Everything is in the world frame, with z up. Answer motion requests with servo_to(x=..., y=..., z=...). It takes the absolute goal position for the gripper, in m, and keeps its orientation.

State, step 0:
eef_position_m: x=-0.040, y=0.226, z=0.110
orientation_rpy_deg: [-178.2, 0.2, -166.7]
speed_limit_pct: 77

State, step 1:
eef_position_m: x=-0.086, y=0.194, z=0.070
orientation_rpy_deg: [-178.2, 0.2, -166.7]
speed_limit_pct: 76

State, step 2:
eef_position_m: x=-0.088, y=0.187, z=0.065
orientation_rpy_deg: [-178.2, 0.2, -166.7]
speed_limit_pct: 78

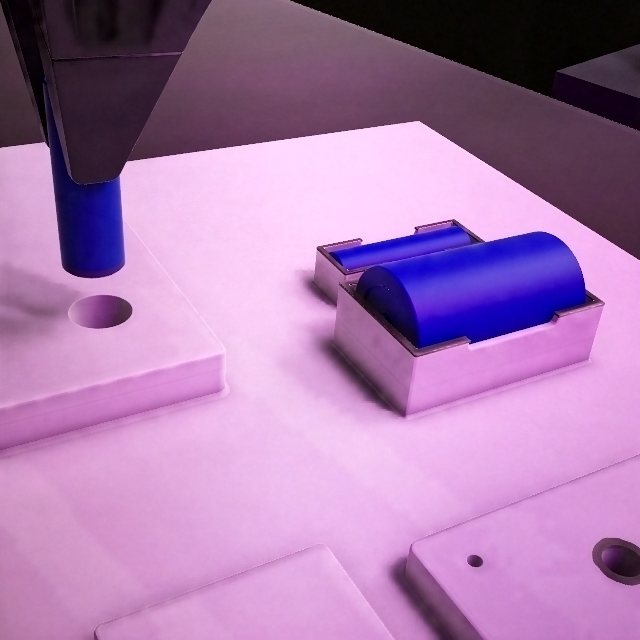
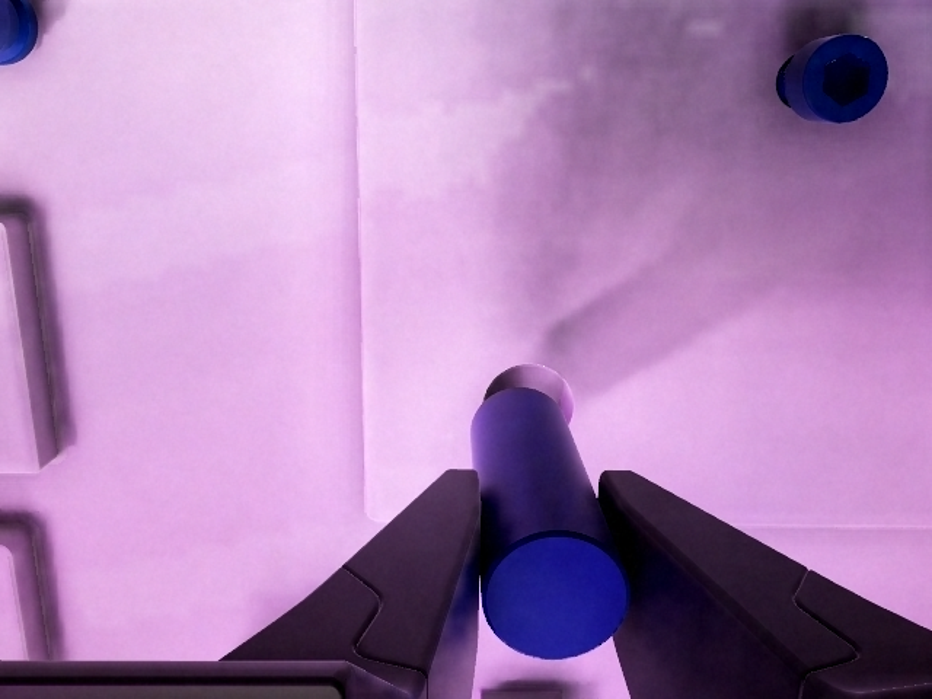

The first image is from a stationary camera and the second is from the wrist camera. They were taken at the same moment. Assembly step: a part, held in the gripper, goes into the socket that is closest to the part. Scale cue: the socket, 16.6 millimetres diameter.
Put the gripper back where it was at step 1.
servo_to(x=-0.086, y=0.194, z=0.070)
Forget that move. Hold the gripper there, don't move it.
servo_to(x=-0.088, y=0.187, z=0.065)
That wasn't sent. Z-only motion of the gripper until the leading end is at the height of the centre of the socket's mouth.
servo_to(x=-0.088, y=0.187, z=0.048)
